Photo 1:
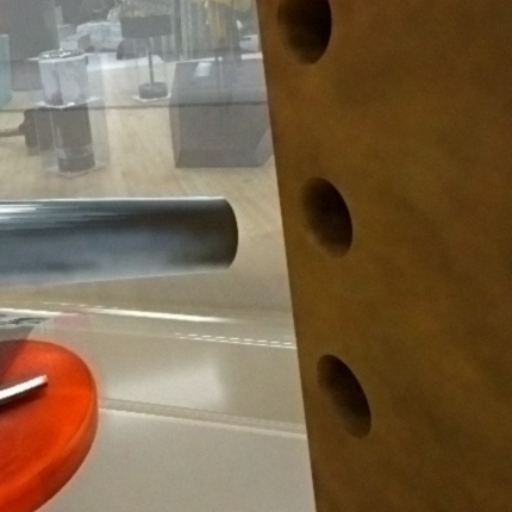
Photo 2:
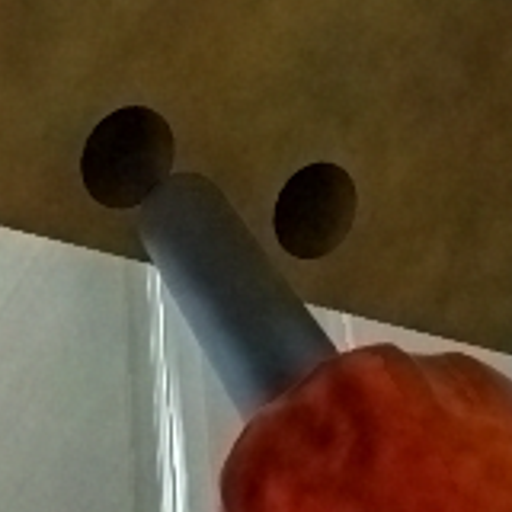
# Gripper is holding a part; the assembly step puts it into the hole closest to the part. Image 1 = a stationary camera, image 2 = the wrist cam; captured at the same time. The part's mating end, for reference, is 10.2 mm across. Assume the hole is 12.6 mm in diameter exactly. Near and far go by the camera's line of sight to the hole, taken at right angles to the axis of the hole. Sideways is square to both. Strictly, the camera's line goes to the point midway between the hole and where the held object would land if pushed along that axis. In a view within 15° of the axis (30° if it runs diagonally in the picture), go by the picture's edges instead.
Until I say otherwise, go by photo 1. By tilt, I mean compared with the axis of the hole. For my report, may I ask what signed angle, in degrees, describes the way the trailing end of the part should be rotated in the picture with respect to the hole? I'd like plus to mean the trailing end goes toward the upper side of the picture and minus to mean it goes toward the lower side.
-11°
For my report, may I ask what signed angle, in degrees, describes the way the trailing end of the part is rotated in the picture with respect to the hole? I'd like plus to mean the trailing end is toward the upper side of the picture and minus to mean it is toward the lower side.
+11°
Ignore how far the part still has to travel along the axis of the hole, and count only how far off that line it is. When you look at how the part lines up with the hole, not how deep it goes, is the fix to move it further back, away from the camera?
Yes
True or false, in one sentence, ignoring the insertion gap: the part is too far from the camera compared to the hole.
False, it is not too far from the camera.
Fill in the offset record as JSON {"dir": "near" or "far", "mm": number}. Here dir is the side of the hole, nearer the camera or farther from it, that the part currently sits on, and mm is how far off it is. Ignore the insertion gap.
{"dir": "near", "mm": 1}
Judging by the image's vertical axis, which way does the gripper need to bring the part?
Down
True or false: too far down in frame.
False
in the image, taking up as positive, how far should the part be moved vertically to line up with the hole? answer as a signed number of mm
-2 mm
